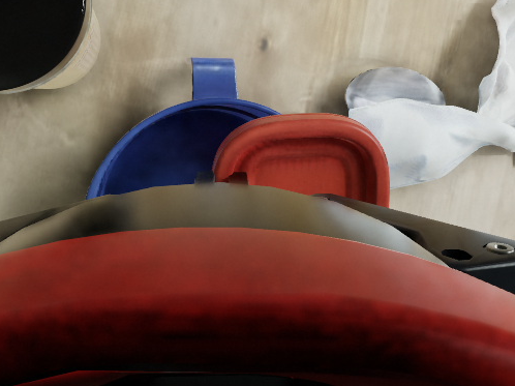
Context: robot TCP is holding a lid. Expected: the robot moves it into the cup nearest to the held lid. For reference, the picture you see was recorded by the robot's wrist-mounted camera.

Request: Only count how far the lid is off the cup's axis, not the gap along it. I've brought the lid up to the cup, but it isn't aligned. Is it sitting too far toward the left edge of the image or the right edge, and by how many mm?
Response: The right edge, 27.5 mm
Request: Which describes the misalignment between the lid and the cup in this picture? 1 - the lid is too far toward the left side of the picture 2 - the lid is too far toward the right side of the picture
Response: 2
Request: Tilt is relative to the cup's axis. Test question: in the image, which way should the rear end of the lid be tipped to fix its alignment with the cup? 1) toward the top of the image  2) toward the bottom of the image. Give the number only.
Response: 1
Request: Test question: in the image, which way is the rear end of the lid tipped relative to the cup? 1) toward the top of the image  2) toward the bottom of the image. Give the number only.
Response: 2
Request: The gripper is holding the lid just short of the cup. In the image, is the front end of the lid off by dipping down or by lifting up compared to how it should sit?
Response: up
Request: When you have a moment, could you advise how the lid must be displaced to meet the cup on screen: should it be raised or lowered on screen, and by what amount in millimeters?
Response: Lowered, 12.9 mm
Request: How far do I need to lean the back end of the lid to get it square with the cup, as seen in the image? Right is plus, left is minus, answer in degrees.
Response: 11°
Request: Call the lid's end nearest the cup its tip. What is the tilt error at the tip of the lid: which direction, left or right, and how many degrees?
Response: Right, 11°
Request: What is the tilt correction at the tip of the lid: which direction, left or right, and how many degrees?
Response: Left, 11°
